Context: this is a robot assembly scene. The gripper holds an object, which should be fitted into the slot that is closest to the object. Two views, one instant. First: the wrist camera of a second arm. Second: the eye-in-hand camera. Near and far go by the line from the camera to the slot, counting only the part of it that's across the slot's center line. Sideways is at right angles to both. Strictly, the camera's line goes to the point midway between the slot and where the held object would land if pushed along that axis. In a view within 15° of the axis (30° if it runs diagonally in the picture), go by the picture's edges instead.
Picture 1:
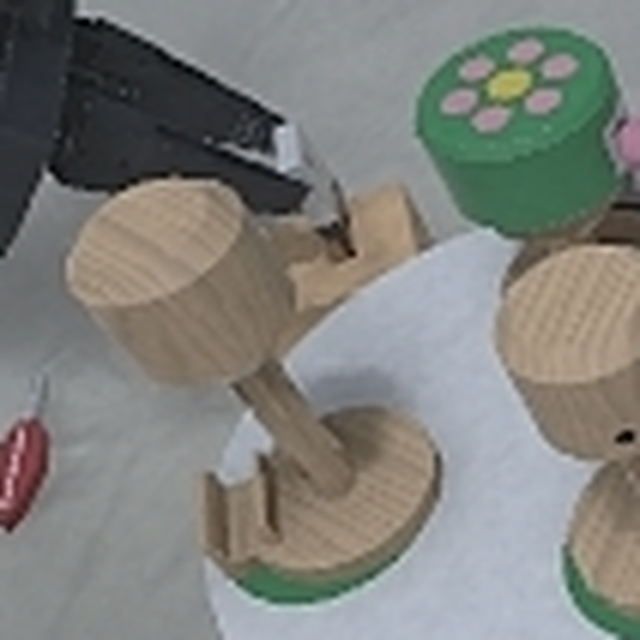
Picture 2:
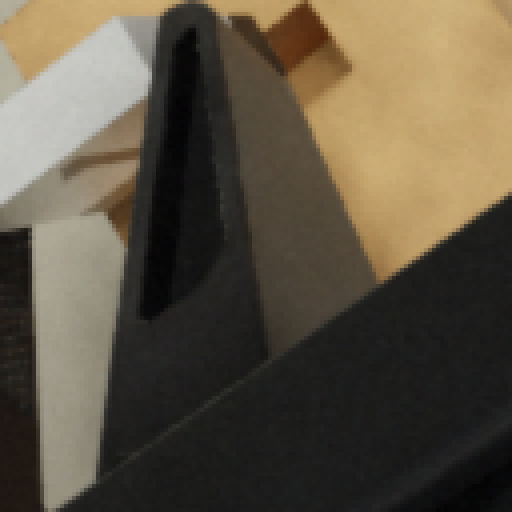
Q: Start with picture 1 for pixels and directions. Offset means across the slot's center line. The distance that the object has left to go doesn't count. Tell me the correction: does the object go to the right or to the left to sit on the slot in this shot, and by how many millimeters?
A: To the left, 2.5 millimeters
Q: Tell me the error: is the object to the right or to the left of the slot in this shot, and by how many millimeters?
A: To the right, 2.5 millimeters
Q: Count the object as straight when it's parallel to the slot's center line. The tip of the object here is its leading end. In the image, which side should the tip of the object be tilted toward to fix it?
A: Left
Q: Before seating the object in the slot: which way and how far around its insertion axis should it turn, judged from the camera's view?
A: counterclockwise 2°
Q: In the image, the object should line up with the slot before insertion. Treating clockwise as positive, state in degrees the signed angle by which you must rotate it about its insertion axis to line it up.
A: -2°
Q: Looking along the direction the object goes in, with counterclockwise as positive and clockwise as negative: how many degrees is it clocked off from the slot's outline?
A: -2°
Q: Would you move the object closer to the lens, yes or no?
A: Yes
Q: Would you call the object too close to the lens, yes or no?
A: No
